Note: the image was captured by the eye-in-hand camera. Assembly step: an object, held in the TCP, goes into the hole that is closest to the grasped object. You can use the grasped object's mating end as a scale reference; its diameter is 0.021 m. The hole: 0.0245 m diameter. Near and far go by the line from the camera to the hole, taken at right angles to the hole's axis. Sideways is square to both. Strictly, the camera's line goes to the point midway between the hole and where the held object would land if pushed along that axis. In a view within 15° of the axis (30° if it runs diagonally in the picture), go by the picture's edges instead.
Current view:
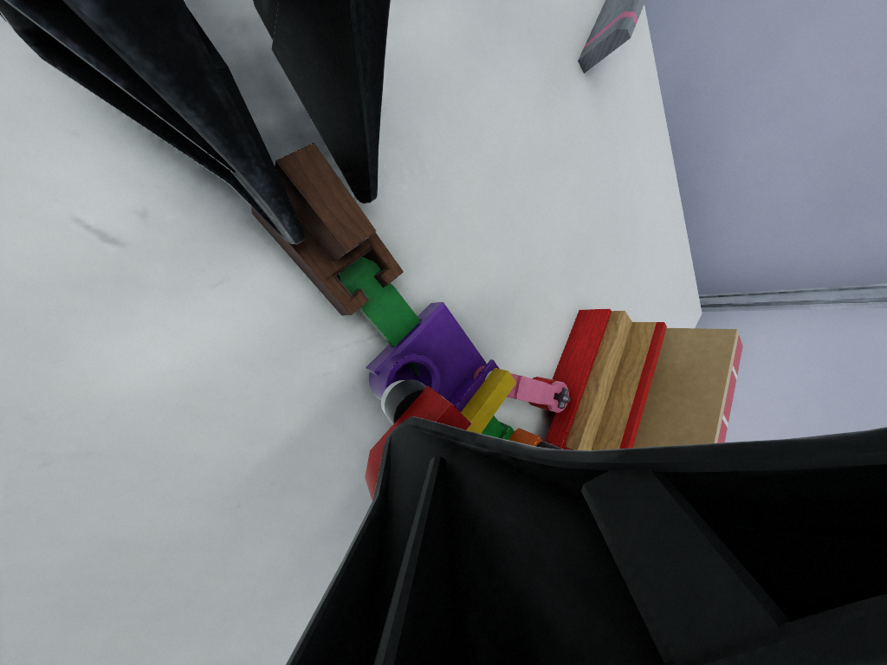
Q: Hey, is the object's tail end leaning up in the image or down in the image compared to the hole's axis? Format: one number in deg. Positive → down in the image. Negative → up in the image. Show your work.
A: Leading end at (399, 398)
20 mm back along its center line: (412, 413)
If it were straight, that would be at (417, 408)
The difference has a component of 6.3 px down in the image
At about 2.23 px/mm, that's 6.3 / 2.23 = 2.8 mm
Its tail end leans asin(2.8 / 20) = 8° that way, so its leading end points up in the image
=> 8
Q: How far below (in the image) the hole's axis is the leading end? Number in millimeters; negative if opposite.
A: 10.1
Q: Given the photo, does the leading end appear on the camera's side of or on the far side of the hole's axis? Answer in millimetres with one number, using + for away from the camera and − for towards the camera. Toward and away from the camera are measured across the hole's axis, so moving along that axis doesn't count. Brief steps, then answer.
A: Leading end at (399, 398), hole at (414, 384)
Gap along the axis ≈ 3.6 mm
Pushed straight in, it lands at (397, 396)
Its miss has a component of 10.3 px towards the camera
Scale that way ≈ 1.58 px/mm
Offset = 10.3 / 1.58 = 6.5 mm
=> -6.5
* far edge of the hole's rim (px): (432, 393)
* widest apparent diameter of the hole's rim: 48 px
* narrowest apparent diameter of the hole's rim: 41 px
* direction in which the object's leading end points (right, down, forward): [-0.44, -0.13, 0.89]
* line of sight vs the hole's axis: 30 degrees
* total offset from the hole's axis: 12.0 mm
